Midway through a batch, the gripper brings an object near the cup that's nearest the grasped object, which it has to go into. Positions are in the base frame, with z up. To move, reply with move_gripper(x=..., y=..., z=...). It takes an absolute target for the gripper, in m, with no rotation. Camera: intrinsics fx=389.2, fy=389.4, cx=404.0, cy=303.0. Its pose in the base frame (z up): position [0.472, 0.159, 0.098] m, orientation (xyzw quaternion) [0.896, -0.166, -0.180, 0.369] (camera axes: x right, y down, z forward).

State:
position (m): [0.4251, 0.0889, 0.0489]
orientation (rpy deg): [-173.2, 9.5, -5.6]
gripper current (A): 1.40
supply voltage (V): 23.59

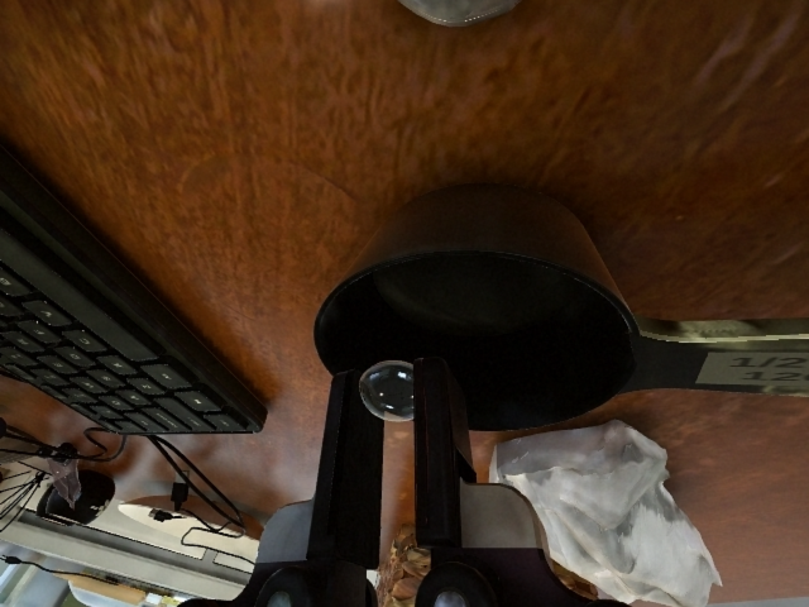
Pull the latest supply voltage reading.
23.59 V
